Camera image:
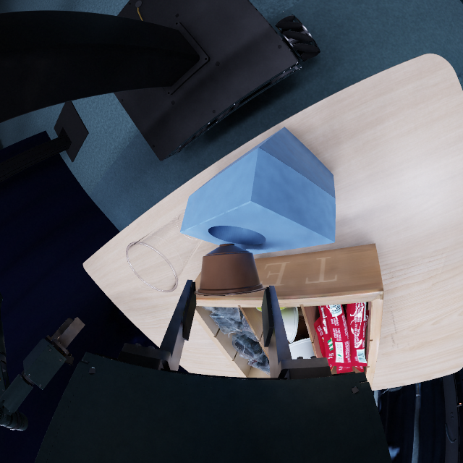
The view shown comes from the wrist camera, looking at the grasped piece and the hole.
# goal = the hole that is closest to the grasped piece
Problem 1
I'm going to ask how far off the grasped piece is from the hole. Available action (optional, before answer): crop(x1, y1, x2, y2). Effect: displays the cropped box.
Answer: crop(160, 200, 280, 320)
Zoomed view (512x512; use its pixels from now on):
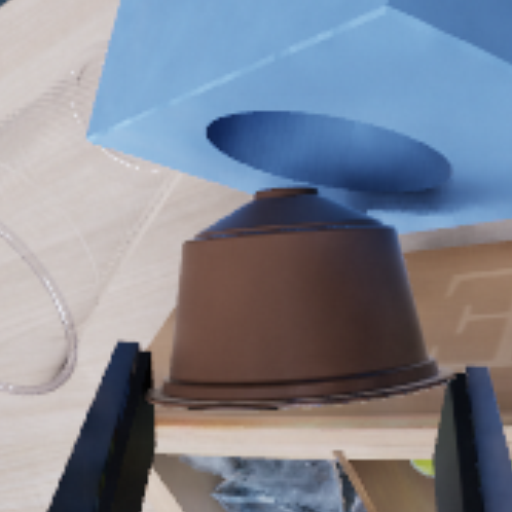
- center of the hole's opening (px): (328, 155)
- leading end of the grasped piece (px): (285, 189)
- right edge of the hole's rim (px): (450, 177)
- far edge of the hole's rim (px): (321, 186)
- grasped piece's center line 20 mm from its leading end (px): (294, 302)
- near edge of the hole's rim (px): (337, 117)
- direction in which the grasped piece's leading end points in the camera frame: [-0.08, -0.99, 0.14]
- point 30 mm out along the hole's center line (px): (299, 321)
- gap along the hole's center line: 7.2 mm
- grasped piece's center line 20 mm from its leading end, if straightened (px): (265, 299)
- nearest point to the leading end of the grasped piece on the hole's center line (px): (321, 194)
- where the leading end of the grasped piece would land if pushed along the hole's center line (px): (292, 151)

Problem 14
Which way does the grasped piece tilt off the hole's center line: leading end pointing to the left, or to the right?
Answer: left

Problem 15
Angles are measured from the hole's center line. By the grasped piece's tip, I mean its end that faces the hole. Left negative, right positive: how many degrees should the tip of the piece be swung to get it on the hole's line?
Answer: 14°

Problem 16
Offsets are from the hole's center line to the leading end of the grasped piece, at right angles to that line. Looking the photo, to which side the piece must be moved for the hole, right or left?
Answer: Right

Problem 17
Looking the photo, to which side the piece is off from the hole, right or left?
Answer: Left

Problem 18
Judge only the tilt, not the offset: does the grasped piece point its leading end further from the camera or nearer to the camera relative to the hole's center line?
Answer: nearer

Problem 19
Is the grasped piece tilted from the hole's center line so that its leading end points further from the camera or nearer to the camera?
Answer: nearer
